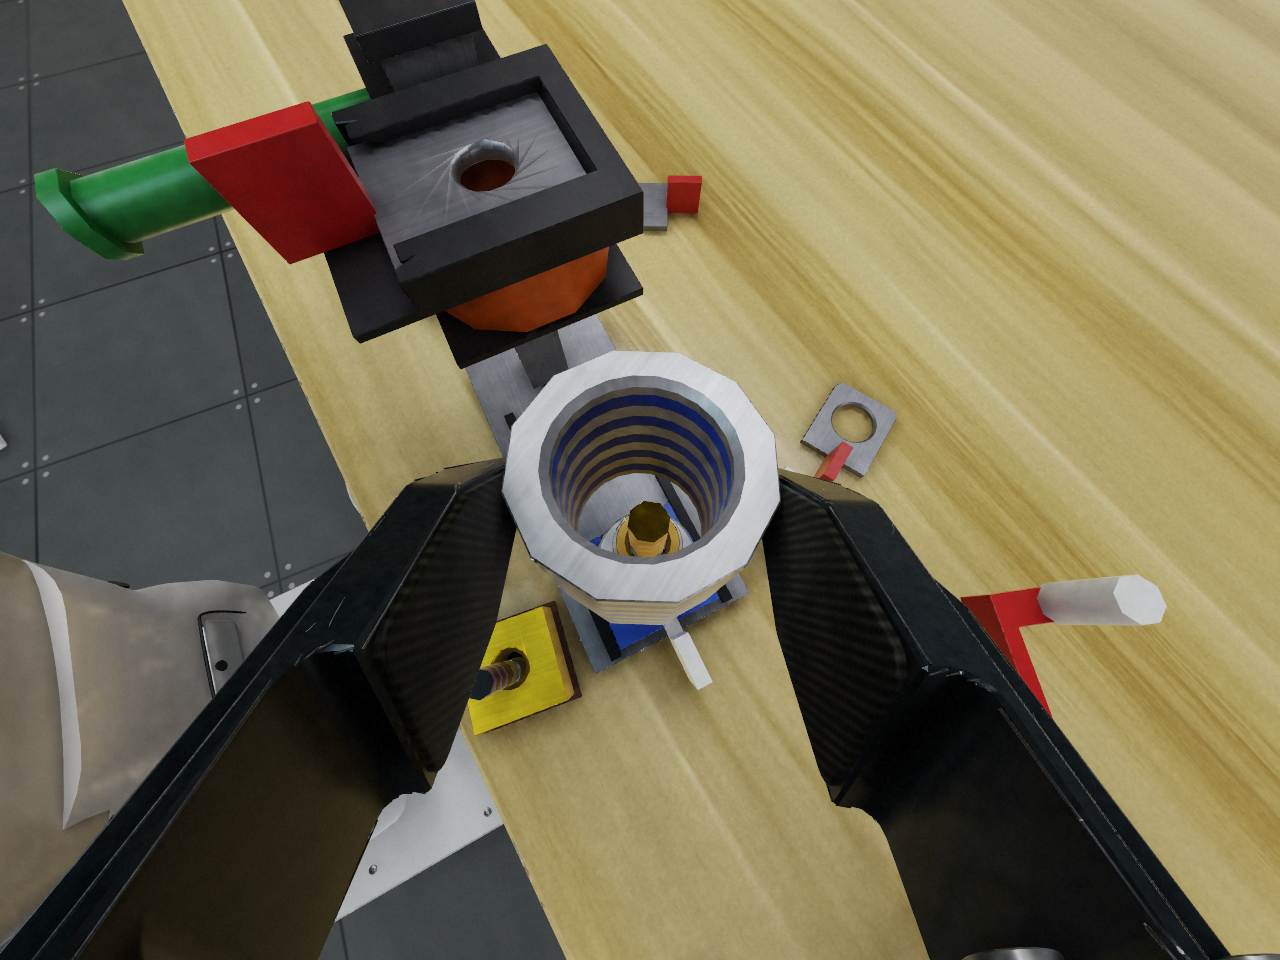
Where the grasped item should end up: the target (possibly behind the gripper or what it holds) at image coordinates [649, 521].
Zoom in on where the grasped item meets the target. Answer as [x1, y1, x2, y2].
[490, 400, 780, 690]
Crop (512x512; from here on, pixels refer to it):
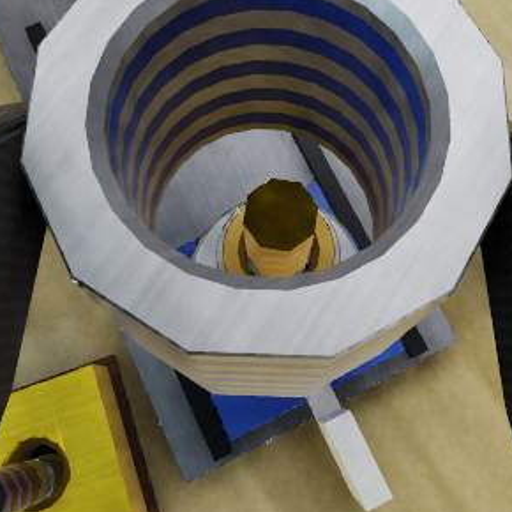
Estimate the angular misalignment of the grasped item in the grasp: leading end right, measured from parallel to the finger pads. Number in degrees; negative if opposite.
1
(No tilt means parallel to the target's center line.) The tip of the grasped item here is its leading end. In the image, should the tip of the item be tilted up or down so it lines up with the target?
up
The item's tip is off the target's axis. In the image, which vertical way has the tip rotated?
Down
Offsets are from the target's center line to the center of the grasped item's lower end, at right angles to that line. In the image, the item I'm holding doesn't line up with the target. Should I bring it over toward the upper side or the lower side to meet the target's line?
upper
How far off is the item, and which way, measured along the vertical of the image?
4.0 mm toward the bottom
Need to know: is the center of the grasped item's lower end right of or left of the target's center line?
left
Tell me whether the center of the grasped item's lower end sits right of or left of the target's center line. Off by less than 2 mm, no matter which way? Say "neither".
left
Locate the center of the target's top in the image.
(280, 214)
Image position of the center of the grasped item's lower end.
(263, 232)
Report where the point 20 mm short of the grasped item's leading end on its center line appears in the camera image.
(265, 189)
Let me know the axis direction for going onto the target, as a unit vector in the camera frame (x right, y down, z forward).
[0.00, 0.30, 0.95]
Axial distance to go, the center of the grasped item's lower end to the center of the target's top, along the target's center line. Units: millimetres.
Can't tell exactly when looking along the axis: probably 3 to 16 mm. A side view would help.
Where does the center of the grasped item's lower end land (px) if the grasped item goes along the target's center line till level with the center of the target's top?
(264, 240)
